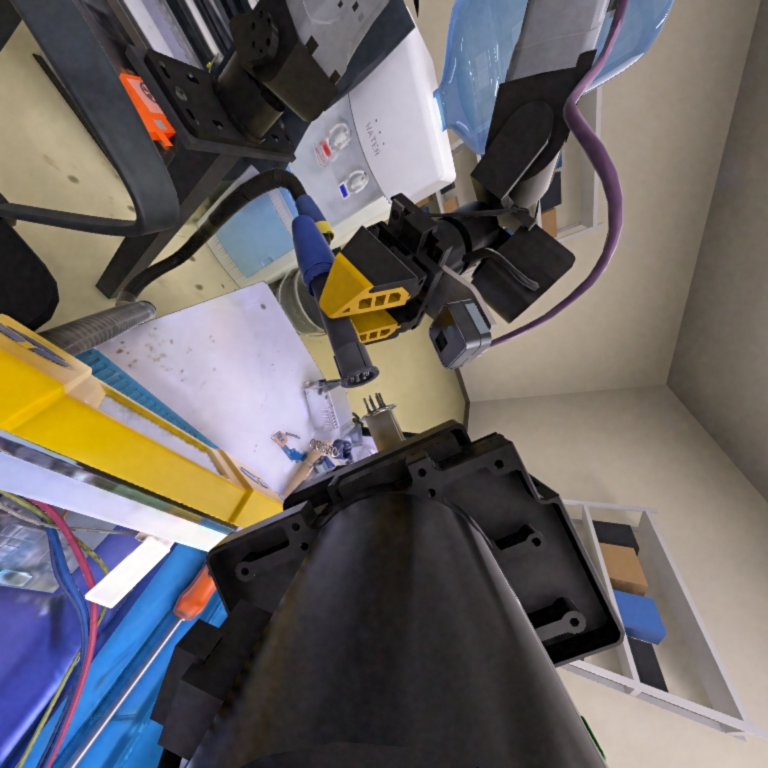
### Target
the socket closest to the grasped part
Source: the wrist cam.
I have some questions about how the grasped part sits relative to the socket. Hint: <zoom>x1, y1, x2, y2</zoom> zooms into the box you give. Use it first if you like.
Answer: <zoom>300, 340, 430, 470</zoom>
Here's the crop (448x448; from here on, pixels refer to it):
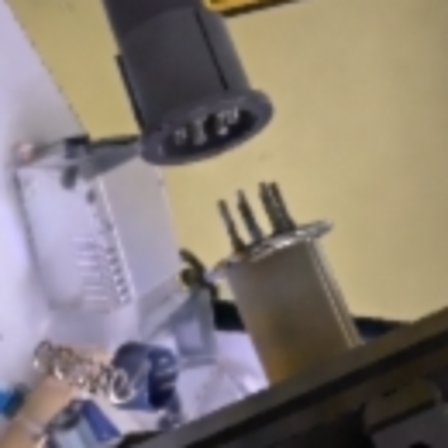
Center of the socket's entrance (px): (208, 134)
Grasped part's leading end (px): (245, 193)
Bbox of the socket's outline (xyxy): [160, 110, 255, 157]
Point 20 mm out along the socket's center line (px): (240, 220)
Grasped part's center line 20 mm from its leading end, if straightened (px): (278, 281)
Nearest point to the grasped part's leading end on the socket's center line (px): (230, 193)
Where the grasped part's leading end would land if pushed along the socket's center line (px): (223, 135)

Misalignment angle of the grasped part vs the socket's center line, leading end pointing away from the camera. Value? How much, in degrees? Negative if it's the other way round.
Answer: -4

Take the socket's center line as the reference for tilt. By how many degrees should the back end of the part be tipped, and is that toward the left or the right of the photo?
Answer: 2°, toward the left.
